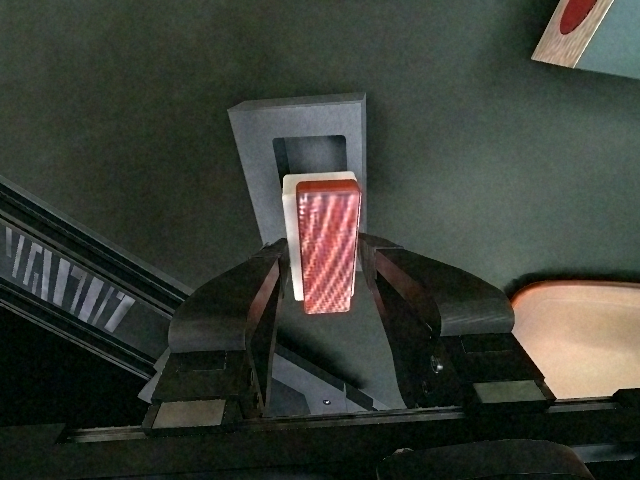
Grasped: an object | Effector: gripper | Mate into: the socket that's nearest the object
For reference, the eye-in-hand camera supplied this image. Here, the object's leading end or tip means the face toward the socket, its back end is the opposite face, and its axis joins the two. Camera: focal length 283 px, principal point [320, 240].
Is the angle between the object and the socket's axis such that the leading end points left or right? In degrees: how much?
16° left
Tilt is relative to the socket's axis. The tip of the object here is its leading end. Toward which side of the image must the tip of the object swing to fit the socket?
Right
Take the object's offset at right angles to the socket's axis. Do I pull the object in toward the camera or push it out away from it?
Pull it in toward the camera, 9.7 mm.
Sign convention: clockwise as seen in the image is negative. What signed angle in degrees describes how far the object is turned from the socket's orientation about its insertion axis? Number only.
-5
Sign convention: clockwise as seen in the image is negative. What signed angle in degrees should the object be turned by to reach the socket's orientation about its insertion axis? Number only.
5
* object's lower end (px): [320, 229]
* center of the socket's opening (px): [315, 203]
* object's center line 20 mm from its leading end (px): [323, 253]
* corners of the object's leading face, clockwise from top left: [283, 173], [354, 169], [348, 271], [294, 275]
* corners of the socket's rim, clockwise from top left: [271, 137], [345, 134], [351, 255], [293, 252]
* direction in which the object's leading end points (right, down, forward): [-0.07, -0.63, 0.77]
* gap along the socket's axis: 0.84 cm
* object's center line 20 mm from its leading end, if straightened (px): [312, 251]
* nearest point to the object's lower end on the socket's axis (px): [312, 210]
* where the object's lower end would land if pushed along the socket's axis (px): [323, 221]
